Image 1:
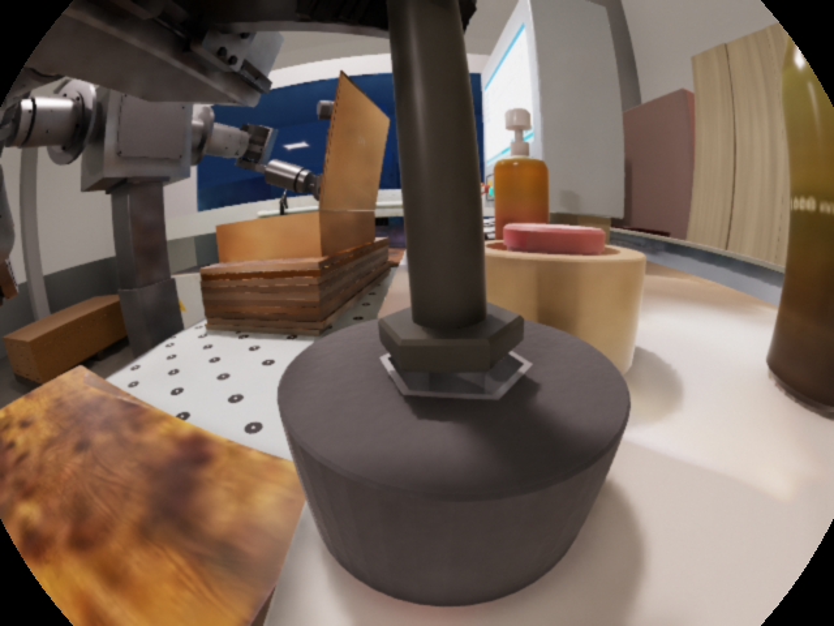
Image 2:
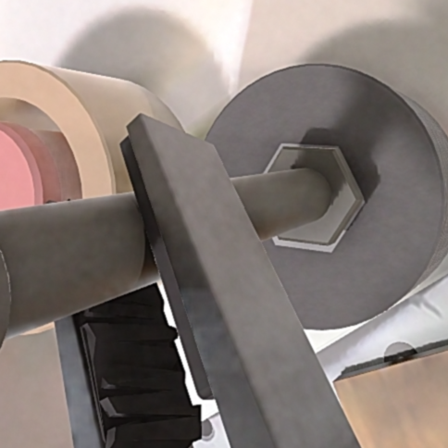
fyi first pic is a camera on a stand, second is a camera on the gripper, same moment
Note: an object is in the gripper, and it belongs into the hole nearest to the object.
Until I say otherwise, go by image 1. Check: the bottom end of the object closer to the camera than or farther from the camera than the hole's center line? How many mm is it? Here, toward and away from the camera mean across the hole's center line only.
5 mm closer

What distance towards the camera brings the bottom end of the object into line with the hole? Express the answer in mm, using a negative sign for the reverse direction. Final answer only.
-5
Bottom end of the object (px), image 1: (450, 345)
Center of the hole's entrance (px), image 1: (455, 361)
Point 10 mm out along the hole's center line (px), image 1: (456, 324)
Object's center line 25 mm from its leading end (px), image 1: (445, 236)
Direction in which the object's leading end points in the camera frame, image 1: [0.07, 0.96, 0.28]
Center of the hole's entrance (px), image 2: (305, 196)
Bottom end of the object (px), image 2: (312, 193)
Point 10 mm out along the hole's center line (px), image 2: (294, 197)
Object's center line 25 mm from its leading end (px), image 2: (283, 200)
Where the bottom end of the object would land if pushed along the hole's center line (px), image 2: (319, 193)
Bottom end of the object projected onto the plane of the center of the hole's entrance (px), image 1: (450, 370)

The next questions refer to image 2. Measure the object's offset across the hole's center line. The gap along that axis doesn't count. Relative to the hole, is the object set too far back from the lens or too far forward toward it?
Too far forward toward the lens, 5 mm.

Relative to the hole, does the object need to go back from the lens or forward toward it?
Back from the lens, 5 mm.
